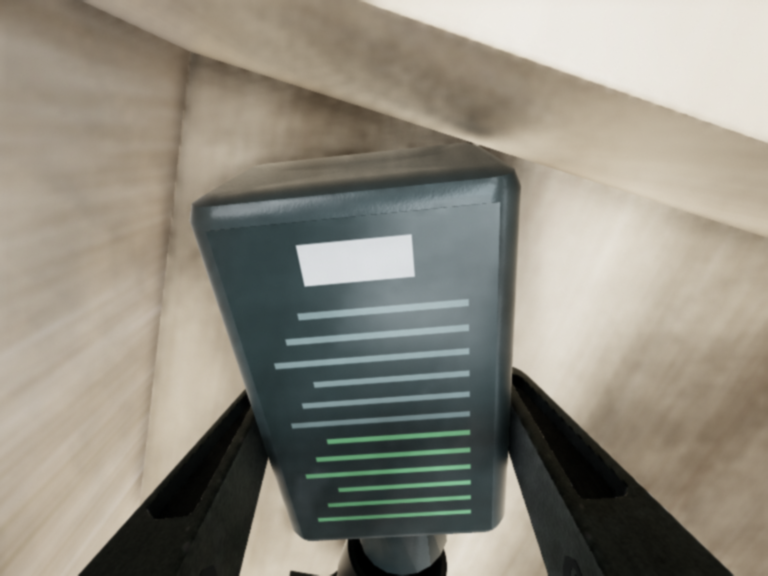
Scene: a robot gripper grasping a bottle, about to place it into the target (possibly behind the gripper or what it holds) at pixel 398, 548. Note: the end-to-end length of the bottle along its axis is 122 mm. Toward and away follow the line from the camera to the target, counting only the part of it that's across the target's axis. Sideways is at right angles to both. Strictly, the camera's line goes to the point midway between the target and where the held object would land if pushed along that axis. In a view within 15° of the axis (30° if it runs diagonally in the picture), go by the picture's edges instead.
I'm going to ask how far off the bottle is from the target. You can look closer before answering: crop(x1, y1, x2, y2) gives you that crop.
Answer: crop(200, 186, 590, 576)
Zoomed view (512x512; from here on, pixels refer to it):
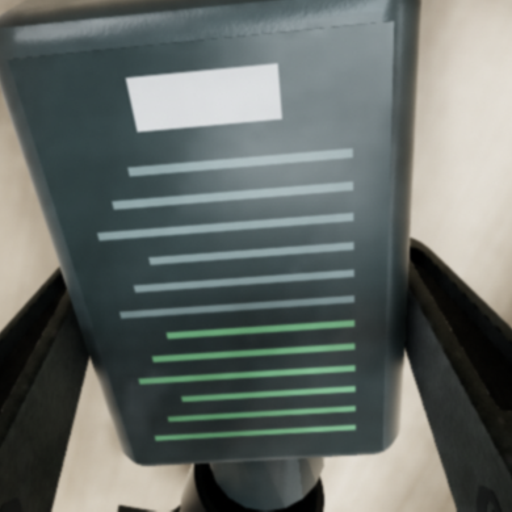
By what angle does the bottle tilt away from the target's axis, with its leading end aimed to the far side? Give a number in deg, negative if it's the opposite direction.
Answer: 15
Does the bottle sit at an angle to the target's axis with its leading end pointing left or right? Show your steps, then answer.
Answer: Leading end at (266, 447)
50 mm back along its center line: (248, 306)
If it were straight, that would be at (330, 295)
The difference has a component of 68.6 px left
At about 4.53 px/mm, that's 68.6 / 4.53 = 15.1 mm
Its rear end leans asin(15.1 / 50) = 18° that way, so its leading end points right
Final answer: Right
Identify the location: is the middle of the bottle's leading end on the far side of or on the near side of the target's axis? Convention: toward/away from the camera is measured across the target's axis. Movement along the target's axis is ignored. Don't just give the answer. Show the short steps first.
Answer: Leading end at (266, 447), target at (260, 476)
Gap along the axis ≈ 8.6 mm
Pushed straight in, it lands at (257, 469)
Its miss has a component of 4.2 px to the far side
Scale that way ≈ 3.27 px/mm
Offset = 4.2 / 3.27 = 1.3 mm
Final answer: Far side
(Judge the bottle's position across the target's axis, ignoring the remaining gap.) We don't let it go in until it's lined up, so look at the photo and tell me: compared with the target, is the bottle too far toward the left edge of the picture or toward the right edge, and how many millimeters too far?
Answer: Toward the left edge, 1.3 mm
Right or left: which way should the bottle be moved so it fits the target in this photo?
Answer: right
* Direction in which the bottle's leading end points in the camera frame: [0.10, 0.89, 0.45]
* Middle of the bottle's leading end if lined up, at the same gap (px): (269, 453)
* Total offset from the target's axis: 1.8 mm
